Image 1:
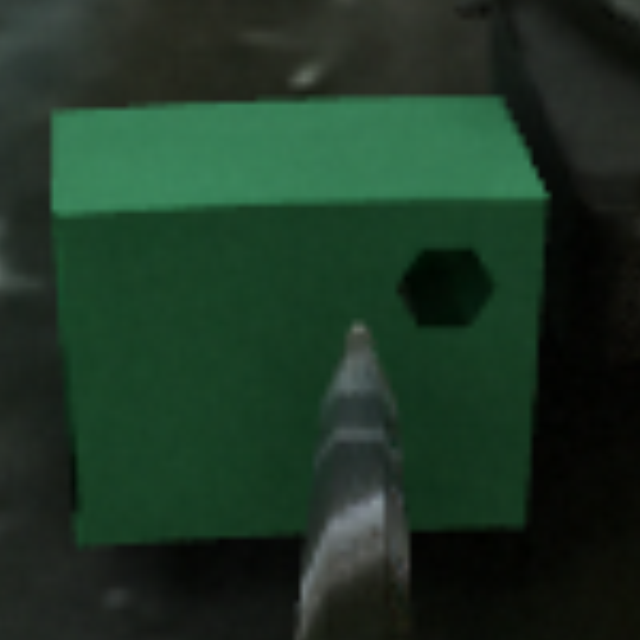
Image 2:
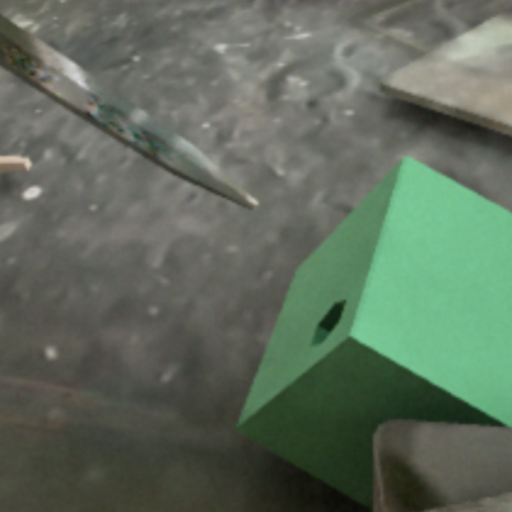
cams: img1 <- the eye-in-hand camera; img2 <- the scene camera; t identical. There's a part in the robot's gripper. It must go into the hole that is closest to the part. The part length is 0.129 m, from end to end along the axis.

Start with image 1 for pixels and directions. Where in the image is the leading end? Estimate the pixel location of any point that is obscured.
[358, 330]
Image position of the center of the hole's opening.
[446, 288]
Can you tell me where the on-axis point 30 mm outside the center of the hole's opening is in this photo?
[505, 465]
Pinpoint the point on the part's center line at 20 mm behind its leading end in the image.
[359, 462]
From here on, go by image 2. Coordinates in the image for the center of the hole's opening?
[328, 323]
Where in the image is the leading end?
[255, 206]
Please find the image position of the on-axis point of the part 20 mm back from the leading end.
[135, 129]
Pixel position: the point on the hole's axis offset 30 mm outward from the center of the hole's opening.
[135, 214]
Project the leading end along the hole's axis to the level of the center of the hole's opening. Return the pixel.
[359, 264]
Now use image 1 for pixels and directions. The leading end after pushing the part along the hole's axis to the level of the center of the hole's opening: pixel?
[336, 245]
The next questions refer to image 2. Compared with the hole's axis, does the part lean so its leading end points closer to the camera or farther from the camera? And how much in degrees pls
5° closer
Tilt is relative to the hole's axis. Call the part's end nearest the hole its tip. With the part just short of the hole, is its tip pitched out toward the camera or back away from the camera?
Out toward the camera
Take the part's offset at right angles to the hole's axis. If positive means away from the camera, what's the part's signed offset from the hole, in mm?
+3.3 mm
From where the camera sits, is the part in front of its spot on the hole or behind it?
behind
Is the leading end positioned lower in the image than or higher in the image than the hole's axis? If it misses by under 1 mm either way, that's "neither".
higher
